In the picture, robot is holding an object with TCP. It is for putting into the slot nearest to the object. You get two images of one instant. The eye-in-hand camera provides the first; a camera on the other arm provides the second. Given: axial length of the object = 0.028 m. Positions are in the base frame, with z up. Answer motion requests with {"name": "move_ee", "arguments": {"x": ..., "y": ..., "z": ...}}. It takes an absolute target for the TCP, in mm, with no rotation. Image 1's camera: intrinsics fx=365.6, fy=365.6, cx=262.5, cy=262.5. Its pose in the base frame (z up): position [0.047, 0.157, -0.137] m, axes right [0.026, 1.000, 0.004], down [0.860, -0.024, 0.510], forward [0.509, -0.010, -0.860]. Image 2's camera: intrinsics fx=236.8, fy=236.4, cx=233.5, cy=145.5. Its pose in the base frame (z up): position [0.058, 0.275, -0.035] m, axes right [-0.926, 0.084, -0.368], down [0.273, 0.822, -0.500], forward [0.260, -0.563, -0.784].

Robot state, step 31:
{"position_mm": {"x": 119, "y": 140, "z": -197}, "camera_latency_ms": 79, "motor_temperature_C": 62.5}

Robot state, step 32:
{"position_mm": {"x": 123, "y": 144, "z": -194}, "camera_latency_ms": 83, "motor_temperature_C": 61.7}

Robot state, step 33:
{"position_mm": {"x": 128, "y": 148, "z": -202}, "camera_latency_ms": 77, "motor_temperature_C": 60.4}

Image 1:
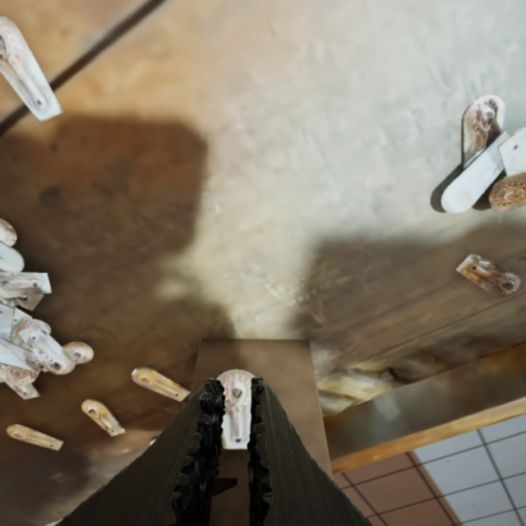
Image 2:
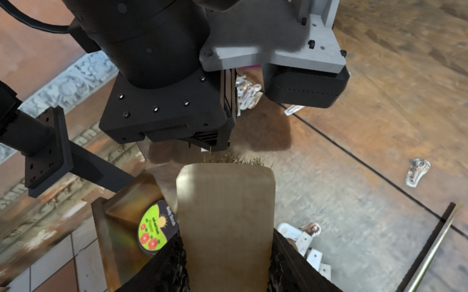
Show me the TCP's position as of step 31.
{"x": 119, "y": 140, "z": -197}

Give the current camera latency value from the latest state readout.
77 ms

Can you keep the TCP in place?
{"name": "move_ee", "arguments": {"x": 128, "y": 148, "z": -202}}
